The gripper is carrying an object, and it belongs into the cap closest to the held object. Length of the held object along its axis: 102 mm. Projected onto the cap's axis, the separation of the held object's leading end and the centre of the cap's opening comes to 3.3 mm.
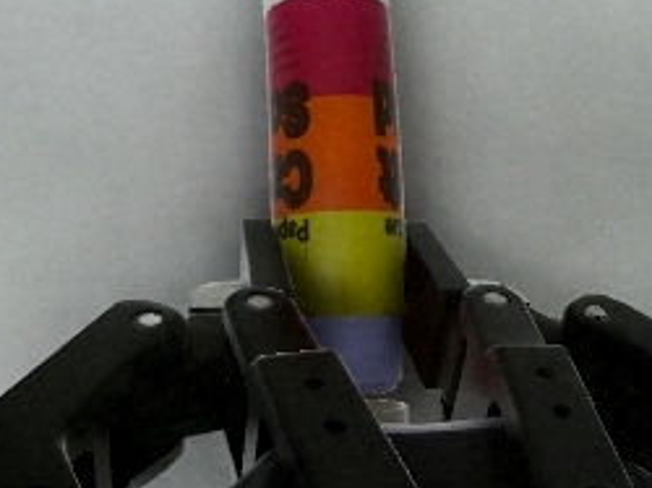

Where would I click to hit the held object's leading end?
[339, 390]
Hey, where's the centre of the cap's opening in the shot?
[340, 406]
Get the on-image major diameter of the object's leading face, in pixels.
113 px
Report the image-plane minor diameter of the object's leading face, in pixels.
11 px
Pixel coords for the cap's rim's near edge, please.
[340, 414]
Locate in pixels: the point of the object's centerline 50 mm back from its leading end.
[335, 160]
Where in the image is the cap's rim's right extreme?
[403, 404]
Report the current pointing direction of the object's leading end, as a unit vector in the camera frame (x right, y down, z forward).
[-0.01, 0.98, -0.19]
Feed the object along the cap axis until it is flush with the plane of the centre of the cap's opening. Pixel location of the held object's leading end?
[339, 405]
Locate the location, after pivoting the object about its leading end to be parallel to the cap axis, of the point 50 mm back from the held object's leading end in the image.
[335, 161]
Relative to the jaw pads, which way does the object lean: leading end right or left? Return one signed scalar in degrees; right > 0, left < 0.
1
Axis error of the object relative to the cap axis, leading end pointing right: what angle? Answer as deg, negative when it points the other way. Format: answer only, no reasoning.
0
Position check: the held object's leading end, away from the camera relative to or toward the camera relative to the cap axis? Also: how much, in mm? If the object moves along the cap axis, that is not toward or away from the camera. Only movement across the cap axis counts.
Hard to tell from this view: somewhere between 1 mm toward and 20 mm away. I'd look again from closer, or from another side.
